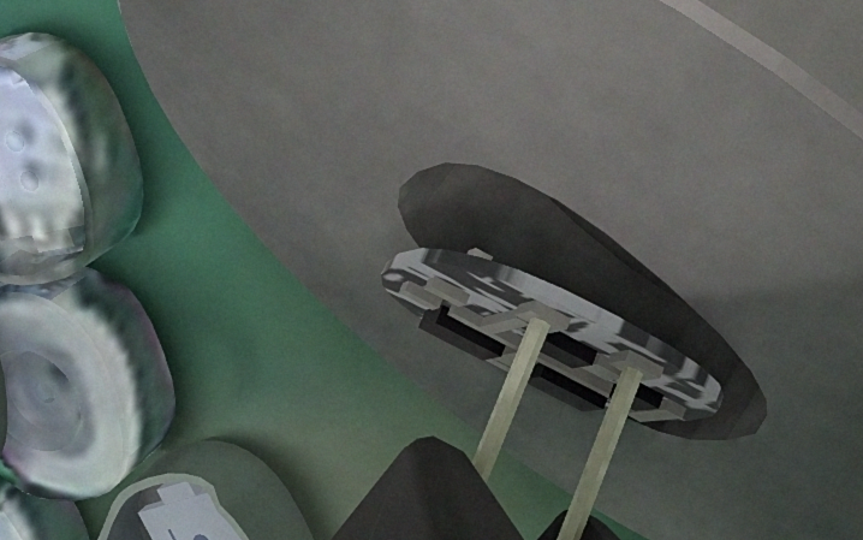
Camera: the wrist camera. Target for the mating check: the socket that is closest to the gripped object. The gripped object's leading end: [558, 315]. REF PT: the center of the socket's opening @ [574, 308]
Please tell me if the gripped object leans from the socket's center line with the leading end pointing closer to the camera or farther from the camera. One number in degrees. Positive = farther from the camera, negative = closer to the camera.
-5

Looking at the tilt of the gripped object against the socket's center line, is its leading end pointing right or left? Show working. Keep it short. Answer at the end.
Leading end at [558, 315]
10 mm back along its center line: [507, 441]
If it were straight, that would be at [482, 423]
The difference has a component of 30.4 px right
At about 14.16 px/mm, that's 30.4 / 14.16 = 2.1 mm
Its back end leans asin(2.1 / 10) = 12° that way, so its leading end points left
=> left

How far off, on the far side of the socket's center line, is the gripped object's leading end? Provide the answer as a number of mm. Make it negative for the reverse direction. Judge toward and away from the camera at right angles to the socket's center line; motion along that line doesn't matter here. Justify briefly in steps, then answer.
Leading end at [558, 315], socket at [574, 308]
Gap along the axis ≈ 1.8 mm
Pushed straight in, it lands at [571, 296]
Its miss has a component of 8.3 px closer to the camera
Scale that way ≈ 4.91 px/mm
Offset = 8.3 / 4.91 = 1.7 mm
=> -1.7

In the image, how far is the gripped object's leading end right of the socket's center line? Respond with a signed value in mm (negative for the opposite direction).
-0.7

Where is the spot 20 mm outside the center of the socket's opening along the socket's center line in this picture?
[422, 528]

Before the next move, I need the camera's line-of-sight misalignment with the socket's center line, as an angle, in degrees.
69°
